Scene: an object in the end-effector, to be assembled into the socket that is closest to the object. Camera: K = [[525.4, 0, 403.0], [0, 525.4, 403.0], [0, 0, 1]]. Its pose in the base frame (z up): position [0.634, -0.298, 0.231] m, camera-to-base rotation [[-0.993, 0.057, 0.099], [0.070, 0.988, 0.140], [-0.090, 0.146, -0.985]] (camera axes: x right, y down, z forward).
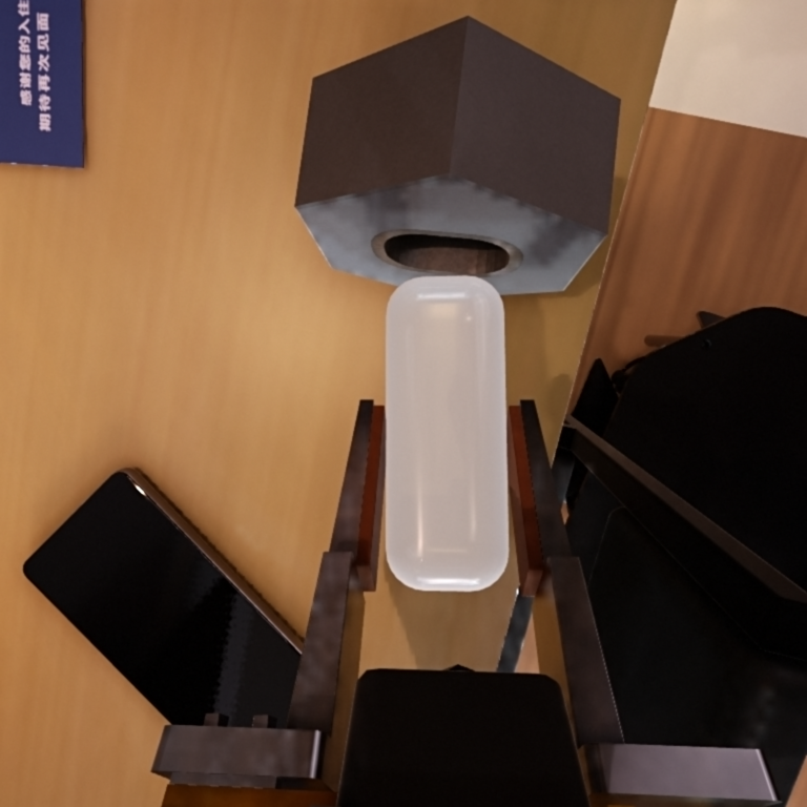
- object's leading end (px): (444, 280)
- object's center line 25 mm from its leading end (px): (445, 364)
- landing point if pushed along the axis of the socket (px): (446, 259)
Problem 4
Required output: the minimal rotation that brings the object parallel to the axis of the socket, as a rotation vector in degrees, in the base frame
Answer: [0, 2, -7]
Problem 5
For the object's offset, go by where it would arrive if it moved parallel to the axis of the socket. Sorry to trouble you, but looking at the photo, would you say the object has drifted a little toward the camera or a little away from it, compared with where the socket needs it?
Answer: away
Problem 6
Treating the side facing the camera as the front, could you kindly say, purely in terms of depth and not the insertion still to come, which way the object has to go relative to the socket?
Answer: Toward the front
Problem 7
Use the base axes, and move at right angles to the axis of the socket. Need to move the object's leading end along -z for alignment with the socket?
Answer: no
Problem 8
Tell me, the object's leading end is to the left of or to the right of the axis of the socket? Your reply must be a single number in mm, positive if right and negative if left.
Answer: 0.3
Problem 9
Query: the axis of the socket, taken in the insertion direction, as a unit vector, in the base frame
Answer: [-0.17, -0.96, -0.23]
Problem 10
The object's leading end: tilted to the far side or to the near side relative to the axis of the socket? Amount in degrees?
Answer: 1° to the far side
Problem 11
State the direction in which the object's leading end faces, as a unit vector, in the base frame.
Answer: [-0.04, -0.97, -0.23]
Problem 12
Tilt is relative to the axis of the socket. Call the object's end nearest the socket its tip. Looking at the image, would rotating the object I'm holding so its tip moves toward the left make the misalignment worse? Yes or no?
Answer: Yes
